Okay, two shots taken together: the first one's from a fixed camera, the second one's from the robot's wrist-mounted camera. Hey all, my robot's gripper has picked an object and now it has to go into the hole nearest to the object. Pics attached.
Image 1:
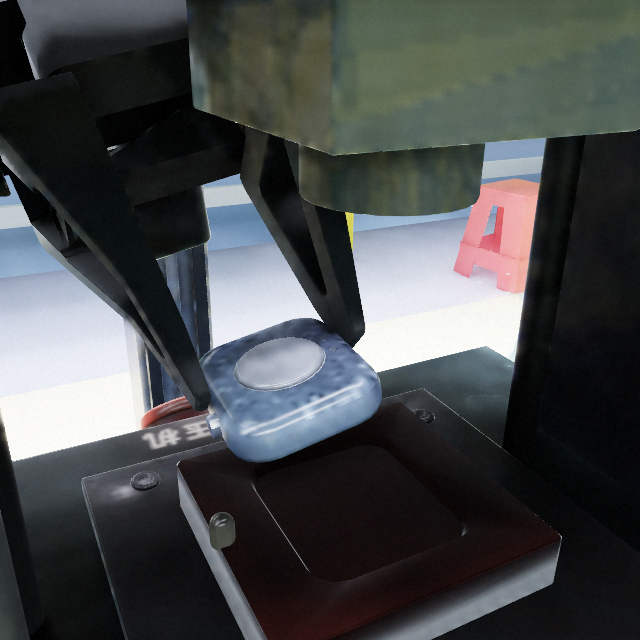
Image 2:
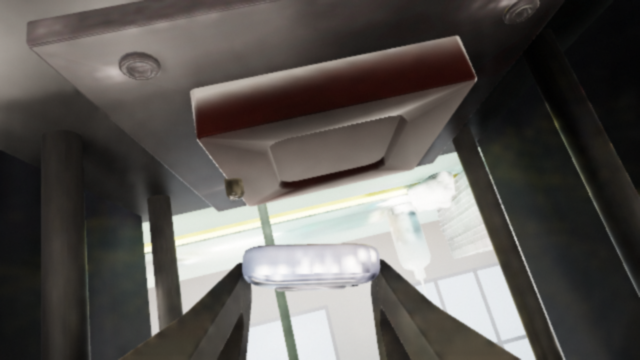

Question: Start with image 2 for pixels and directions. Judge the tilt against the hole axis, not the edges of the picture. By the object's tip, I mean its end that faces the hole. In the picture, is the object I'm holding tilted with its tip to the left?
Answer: No
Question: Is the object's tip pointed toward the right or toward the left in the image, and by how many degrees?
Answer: Toward the right, 12°
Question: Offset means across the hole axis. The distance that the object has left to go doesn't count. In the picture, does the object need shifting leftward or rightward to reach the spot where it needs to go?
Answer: It needs shifting rightward.
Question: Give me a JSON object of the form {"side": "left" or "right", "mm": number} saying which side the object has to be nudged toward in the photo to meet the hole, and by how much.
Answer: {"side": "right", "mm": 16.5}
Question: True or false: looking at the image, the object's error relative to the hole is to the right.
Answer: False
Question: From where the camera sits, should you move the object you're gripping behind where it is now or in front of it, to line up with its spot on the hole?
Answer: Behind
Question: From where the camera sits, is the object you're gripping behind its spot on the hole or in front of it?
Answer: In front
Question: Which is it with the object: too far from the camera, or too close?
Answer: Too close to the camera, 8.1 mm.
